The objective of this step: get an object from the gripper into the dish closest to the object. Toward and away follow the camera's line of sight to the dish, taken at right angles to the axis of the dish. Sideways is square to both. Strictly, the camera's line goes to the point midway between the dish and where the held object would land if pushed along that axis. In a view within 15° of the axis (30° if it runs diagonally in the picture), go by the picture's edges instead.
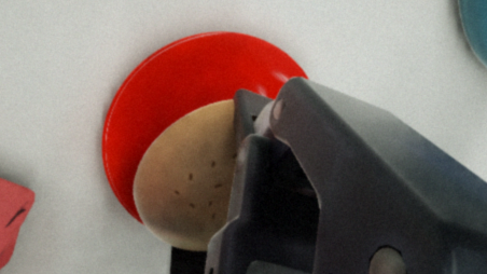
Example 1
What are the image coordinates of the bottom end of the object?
[217, 167]
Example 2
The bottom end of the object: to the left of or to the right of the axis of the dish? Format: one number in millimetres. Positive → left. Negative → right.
4.0
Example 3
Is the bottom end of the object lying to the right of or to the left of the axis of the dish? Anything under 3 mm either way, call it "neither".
left
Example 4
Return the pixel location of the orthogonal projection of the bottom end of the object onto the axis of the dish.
[226, 163]
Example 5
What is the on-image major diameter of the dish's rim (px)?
194 px
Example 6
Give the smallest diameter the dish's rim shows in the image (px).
175 px
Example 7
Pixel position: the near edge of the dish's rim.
[167, 63]
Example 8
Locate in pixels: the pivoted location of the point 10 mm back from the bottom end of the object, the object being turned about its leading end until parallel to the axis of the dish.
[223, 178]
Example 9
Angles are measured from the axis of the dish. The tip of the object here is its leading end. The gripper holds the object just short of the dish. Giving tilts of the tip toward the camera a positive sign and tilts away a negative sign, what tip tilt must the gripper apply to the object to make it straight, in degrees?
-20°
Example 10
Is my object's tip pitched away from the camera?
No.
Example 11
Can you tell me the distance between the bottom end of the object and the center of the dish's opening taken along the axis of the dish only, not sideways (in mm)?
16.4 mm
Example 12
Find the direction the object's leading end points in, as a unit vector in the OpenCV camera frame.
[-0.37, -0.57, 0.73]
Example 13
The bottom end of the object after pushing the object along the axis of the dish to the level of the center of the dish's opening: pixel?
[208, 151]
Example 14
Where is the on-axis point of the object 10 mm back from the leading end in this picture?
[226, 184]
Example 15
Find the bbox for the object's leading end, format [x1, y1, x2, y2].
[134, 97, 290, 223]
